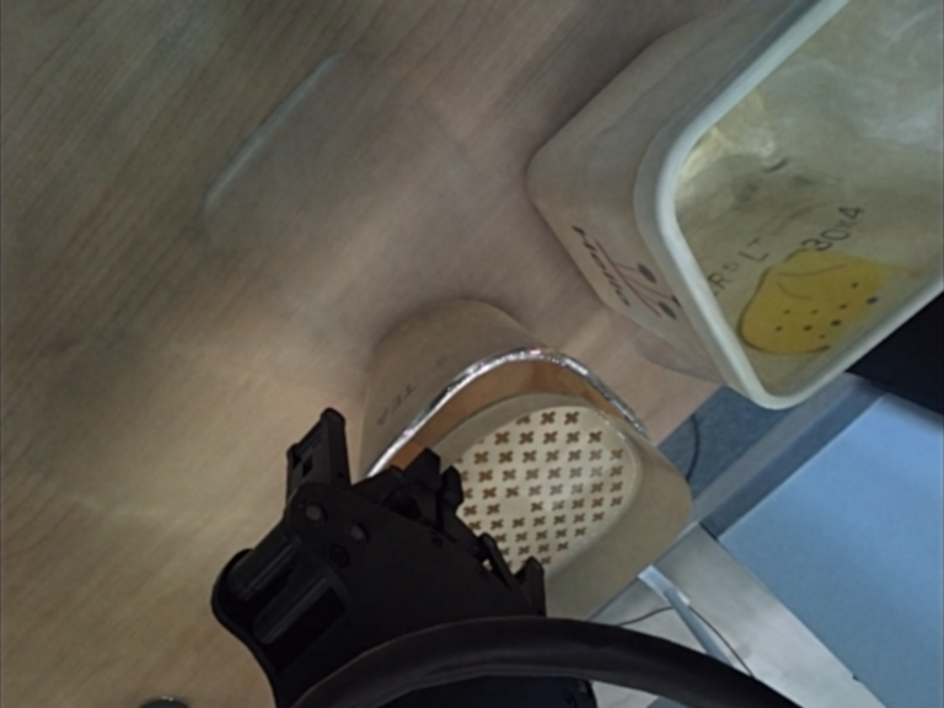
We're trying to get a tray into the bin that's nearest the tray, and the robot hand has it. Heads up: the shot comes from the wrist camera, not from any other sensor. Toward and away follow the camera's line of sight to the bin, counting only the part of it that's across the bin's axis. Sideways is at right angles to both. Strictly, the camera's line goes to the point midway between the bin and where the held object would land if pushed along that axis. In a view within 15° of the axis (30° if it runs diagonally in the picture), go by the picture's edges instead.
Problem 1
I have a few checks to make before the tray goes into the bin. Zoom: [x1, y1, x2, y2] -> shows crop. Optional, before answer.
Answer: [180, 168, 720, 708]
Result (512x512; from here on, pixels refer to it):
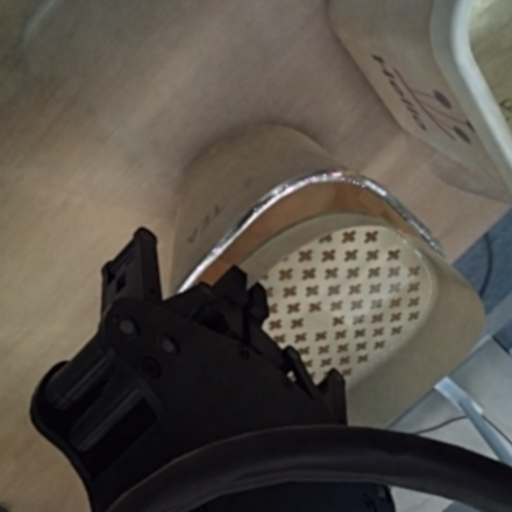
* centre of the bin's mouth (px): (316, 313)
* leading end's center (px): (317, 319)
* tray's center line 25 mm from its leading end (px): (335, 363)
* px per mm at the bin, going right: 1.9
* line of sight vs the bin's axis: 47°
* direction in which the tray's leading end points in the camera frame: [-0.24, -0.47, 0.85]
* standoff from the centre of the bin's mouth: 9.5 mm
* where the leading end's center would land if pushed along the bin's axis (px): (310, 307)
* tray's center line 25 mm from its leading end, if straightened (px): (336, 359)
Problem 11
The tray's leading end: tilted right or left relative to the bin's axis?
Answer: right
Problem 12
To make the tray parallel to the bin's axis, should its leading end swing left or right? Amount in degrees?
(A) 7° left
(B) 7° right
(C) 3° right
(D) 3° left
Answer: D
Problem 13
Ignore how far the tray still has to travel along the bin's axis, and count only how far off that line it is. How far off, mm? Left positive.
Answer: 1.3 mm
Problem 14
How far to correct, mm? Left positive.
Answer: -1.3 mm
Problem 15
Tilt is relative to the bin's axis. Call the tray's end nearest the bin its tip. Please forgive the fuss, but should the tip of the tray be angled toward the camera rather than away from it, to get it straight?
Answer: No
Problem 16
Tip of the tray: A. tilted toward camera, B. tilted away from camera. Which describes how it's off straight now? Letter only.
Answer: A
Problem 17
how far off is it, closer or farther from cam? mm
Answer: closer, 6.5 mm
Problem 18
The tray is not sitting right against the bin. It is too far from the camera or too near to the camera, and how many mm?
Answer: Too near to the camera, by 6.5 mm.
